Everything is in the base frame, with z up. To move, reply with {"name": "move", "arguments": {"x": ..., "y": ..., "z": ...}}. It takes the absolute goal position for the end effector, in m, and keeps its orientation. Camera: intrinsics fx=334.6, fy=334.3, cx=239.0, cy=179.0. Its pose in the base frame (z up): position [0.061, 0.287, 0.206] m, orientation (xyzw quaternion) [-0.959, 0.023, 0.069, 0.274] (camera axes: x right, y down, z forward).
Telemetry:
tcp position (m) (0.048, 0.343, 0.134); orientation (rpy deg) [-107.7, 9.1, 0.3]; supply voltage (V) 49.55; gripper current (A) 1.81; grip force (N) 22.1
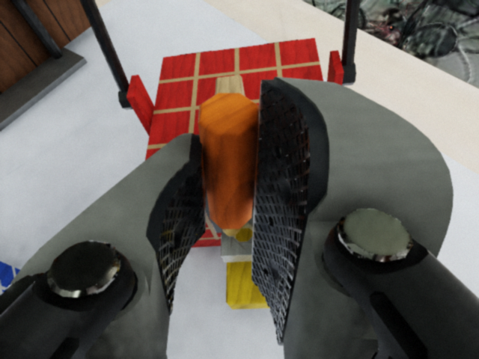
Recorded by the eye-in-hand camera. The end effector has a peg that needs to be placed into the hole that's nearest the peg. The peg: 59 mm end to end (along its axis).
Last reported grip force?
22.1 N
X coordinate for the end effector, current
0.048
